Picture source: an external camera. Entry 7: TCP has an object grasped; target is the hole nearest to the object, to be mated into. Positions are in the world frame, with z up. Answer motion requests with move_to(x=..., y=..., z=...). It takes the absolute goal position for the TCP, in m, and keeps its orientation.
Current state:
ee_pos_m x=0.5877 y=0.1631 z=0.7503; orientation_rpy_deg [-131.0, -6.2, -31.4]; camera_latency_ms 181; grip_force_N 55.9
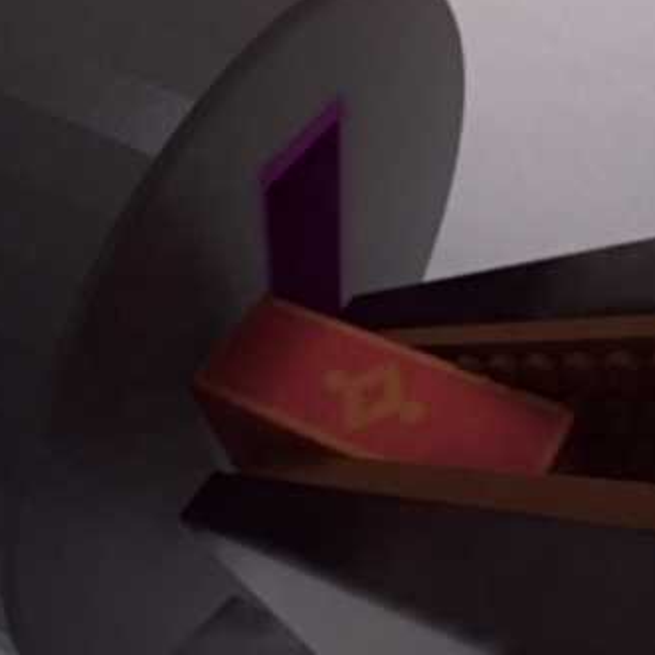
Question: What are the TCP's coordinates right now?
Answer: x=0.5877 y=0.1631 z=0.7503
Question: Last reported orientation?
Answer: [-131.0, -6.2, -31.4]
